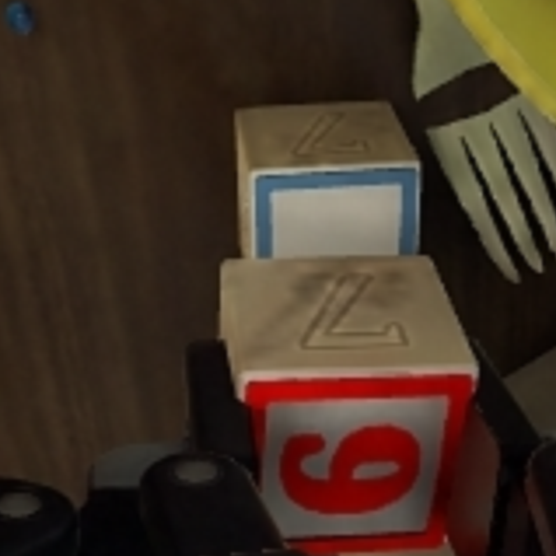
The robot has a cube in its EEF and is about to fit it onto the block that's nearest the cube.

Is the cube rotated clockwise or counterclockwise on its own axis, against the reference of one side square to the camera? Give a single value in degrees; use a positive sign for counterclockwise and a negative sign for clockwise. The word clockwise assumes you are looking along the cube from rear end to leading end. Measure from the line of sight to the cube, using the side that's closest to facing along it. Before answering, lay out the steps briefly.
Across its leading end, its midline runs from (217, 346) to (419, 341)
Square to the camera, that would run from (220, 369) to (418, 317)
So it's rolled about 16° clockwise
=> -16
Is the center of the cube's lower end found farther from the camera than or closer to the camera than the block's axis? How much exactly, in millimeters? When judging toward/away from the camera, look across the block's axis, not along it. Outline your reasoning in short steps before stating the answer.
Leading end at (319, 343), block at (337, 247)
Gap along the axis ≈ 34.6 mm
Pushed straight on, it lands at (289, 234)
Its miss has a component of 25.8 px closer to the camera
Scale that way ≈ 5.03 px/mm
Offset = 25.8 / 5.03 = 5.1 mm
=> Closer, 5.1 mm
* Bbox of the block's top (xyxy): [253, 167, 419, 322]
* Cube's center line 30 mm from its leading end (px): (352, 471)
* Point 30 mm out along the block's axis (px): (368, 340)
